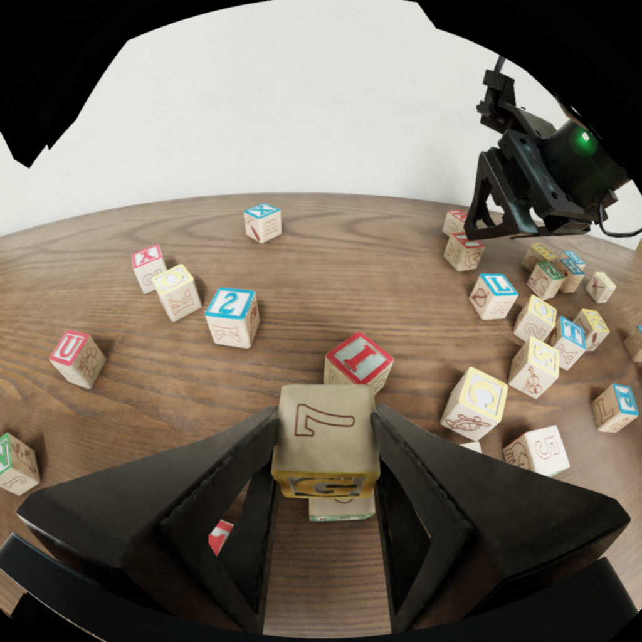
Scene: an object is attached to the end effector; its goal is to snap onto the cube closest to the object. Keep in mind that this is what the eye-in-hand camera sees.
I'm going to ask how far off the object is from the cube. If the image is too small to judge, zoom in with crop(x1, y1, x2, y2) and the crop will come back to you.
crop(280, 390, 440, 550)
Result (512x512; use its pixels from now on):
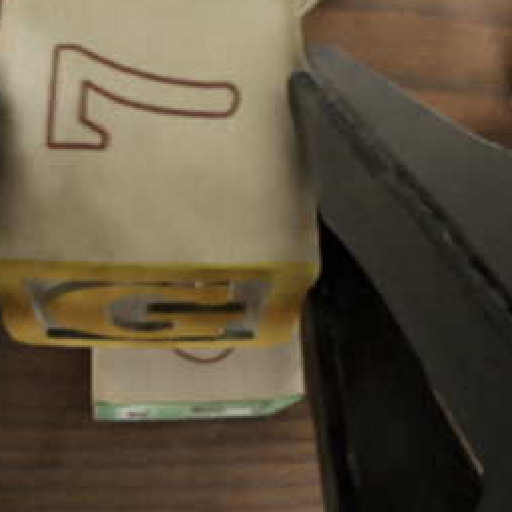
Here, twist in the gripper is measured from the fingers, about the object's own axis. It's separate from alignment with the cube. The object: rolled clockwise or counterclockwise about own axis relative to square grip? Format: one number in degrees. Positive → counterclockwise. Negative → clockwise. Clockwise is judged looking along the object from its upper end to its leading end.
-1
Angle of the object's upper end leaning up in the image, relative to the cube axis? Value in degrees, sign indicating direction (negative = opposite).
5
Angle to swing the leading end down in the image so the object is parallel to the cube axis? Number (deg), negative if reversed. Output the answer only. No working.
-5
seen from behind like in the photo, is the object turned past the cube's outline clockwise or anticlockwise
clockwise
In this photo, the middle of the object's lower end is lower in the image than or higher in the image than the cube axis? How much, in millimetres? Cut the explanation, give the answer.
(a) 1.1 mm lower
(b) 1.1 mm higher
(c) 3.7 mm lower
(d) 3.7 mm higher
d
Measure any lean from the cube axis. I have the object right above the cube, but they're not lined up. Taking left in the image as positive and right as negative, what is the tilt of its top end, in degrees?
4°
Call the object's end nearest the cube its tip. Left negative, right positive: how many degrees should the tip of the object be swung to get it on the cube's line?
-4°
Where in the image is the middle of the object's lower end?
(152, 228)
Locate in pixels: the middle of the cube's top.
(198, 303)
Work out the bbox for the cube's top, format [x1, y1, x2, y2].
[96, 203, 304, 405]
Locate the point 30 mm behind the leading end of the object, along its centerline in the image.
(147, 113)
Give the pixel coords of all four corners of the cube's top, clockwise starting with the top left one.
(96, 207), (288, 203), (304, 396), (97, 405)
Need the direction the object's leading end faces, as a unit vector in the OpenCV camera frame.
[0.04, 0.74, 0.67]
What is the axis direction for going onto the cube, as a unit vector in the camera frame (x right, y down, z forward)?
[-0.04, 0.68, 0.73]
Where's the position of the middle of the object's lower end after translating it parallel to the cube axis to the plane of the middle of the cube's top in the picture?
(141, 279)
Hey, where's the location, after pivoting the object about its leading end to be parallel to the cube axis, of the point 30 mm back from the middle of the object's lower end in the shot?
(172, 137)
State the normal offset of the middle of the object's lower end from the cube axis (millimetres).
8.9 mm
